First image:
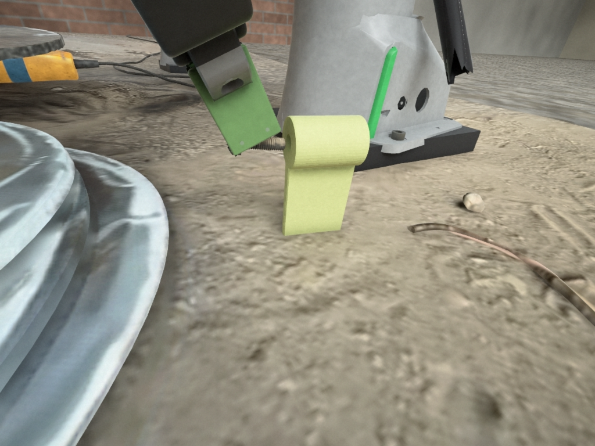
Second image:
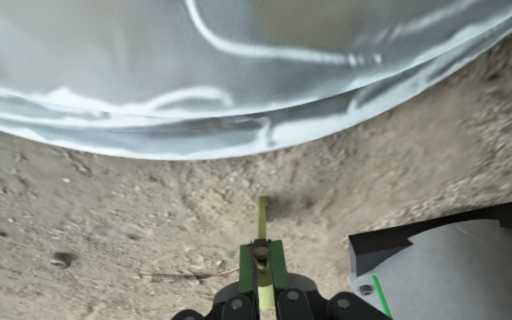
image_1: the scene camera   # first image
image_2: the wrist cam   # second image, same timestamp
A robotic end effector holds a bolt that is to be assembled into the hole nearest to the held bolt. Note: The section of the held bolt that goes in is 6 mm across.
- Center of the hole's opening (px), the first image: (288, 143)
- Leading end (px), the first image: (284, 144)
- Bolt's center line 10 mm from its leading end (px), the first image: (263, 143)
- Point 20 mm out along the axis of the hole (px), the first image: (246, 144)
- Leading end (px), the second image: (262, 264)
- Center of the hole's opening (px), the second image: (262, 266)
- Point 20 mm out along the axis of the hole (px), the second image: (261, 250)
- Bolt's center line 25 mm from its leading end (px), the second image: (260, 246)
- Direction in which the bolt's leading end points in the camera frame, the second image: [0.05, 0.67, 0.74]
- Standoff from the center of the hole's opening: 2.2 mm
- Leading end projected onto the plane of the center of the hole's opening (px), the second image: (262, 266)
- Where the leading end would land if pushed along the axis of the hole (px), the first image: (288, 144)
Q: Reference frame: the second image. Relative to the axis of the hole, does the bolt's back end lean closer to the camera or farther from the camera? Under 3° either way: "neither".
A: Closer
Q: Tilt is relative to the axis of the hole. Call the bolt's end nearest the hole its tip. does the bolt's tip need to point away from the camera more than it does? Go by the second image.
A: no
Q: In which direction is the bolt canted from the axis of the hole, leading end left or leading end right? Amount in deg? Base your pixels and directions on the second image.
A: Right, 1°
